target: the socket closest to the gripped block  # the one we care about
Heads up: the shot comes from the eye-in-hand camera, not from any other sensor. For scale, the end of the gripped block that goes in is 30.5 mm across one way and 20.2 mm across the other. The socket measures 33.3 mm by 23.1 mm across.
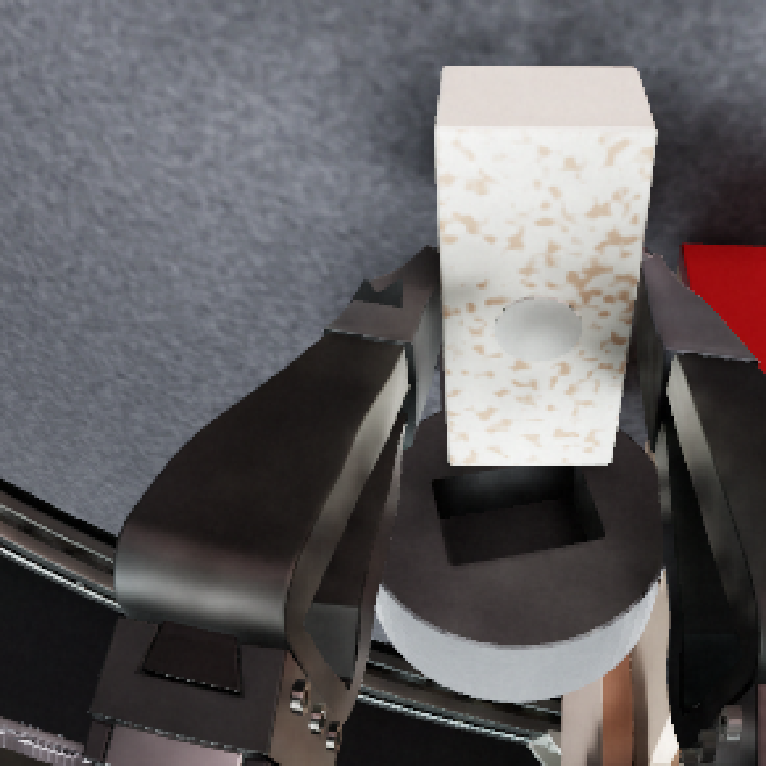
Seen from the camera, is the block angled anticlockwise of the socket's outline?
No

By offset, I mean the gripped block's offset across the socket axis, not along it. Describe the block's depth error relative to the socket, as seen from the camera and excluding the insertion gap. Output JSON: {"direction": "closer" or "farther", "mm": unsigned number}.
{"direction": "farther", "mm": 3}

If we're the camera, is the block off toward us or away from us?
away from us

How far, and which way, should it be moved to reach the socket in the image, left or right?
2 mm left

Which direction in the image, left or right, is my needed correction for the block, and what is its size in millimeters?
Left, 2 mm

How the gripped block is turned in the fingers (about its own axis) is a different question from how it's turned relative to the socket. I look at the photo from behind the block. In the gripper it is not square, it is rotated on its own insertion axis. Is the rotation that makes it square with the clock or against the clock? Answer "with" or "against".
with
